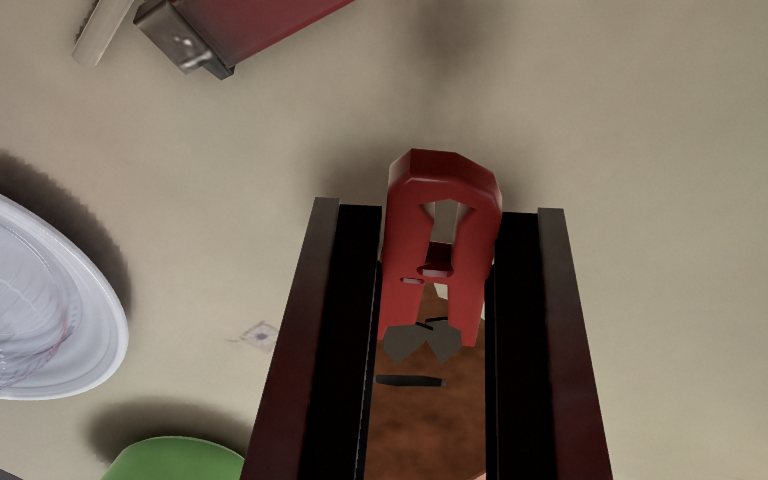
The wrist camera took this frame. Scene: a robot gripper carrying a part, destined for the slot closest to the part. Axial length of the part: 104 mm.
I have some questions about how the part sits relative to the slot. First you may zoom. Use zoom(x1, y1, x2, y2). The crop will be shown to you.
zoom(310, 110, 680, 480)
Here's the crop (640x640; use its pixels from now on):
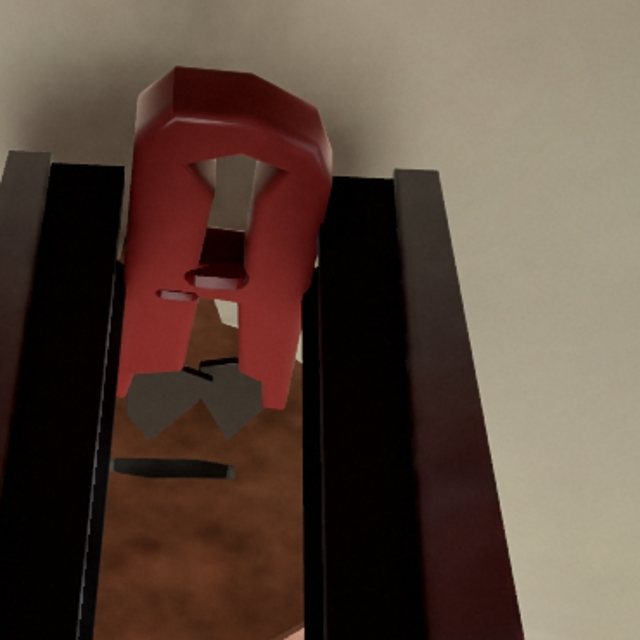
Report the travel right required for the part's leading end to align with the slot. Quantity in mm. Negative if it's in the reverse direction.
-1.9
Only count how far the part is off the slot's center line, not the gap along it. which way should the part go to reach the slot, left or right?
left
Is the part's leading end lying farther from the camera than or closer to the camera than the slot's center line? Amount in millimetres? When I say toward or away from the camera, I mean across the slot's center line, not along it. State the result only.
closer, 5.4 mm
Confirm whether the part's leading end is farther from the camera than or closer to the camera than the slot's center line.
closer
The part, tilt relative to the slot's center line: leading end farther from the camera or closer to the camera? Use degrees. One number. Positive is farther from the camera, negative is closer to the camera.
19
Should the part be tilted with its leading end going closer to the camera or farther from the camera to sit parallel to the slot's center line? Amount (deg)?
closer, 19°
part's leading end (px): (188, 438)
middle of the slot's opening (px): (171, 468)
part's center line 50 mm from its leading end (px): (208, 327)
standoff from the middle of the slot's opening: 17.6 mm
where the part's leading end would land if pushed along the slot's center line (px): (178, 498)
